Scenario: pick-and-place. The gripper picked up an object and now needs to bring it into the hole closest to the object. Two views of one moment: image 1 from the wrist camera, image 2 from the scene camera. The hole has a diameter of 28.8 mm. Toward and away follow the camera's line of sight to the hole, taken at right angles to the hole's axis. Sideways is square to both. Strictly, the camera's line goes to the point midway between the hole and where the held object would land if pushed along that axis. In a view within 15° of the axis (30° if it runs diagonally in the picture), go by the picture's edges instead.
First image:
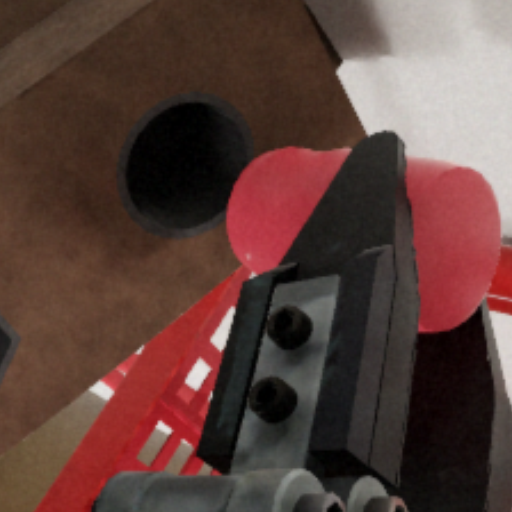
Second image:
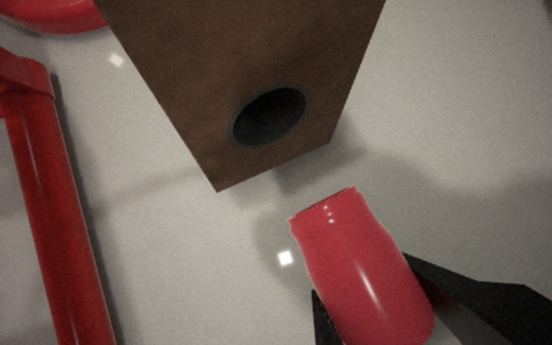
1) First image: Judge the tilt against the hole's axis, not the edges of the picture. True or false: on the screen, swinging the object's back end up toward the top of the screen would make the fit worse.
True
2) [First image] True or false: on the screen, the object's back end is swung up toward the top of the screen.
True
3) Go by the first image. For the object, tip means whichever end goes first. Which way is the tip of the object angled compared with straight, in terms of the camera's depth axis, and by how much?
Toward the camera, 3°
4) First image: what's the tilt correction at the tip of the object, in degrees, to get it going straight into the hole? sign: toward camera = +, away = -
-3°
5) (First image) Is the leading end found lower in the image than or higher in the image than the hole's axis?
higher
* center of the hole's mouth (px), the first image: (188, 167)
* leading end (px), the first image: (276, 212)
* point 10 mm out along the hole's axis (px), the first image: (209, 181)
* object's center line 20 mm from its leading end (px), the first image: (356, 230)
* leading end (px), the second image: (319, 202)
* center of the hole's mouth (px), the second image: (270, 119)
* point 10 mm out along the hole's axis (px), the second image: (283, 141)
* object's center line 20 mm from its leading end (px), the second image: (352, 261)
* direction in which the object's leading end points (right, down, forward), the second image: [-0.46, -0.87, 0.15]
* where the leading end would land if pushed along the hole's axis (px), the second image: (272, 122)
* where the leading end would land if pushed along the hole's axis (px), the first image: (192, 159)
